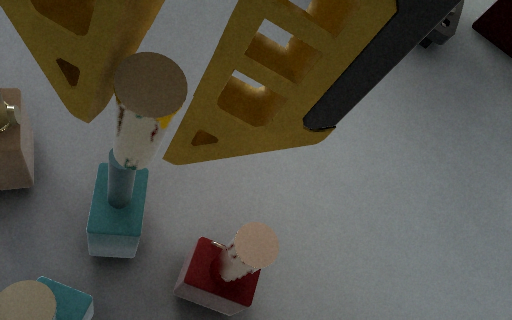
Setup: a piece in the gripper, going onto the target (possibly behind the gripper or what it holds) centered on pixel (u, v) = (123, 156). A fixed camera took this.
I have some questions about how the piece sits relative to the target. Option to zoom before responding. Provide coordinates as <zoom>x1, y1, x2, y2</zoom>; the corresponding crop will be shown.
<zoom>100, 50, 260, 210</zoom>
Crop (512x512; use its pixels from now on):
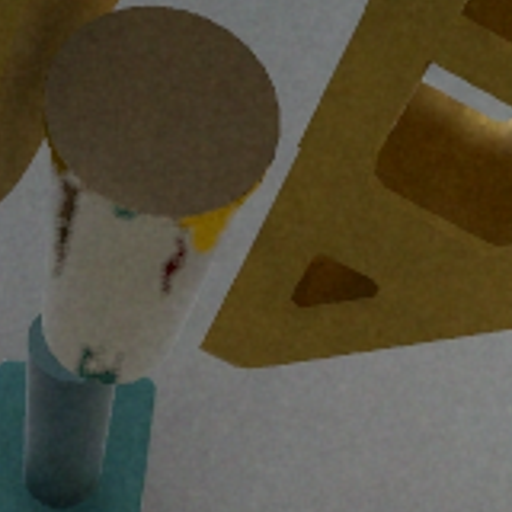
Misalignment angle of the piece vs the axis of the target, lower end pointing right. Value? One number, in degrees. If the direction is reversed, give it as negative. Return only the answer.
-2
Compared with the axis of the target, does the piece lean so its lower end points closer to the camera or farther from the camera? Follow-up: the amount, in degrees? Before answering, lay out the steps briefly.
Lower end at [111, 320]
30 mm back along its center line: [143, 198]
If it were straight, that would be at [138, 135]
The difference has a component of 57.6 px closer to the camera
At about 11.2 px/mm, that's 57.6 / 11.2 = 5.1 mm
Its tail end leans asin(5.1 / 30) = 10° that way, so its lower end points farther from the camera
Final answer: 10° farther
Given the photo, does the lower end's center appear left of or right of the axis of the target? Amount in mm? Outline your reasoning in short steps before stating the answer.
Lower end at [111, 320], target at [75, 341]
Gap along the axis ≈ 12.3 mm
Pushed straight on, it lands at [103, 375]
Its miss has a component of 32.4 px right
Scale that way ≈ 10.22 px/mm
Offset = 32.4 / 10.22 = 3.2 mm
Final answer: 3.2 mm right
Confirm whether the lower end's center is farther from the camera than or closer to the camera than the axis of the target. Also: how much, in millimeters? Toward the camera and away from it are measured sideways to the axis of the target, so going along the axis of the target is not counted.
3.6 mm closer
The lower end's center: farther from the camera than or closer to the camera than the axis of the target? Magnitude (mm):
3.6 mm closer
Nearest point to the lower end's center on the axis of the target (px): [80, 283]
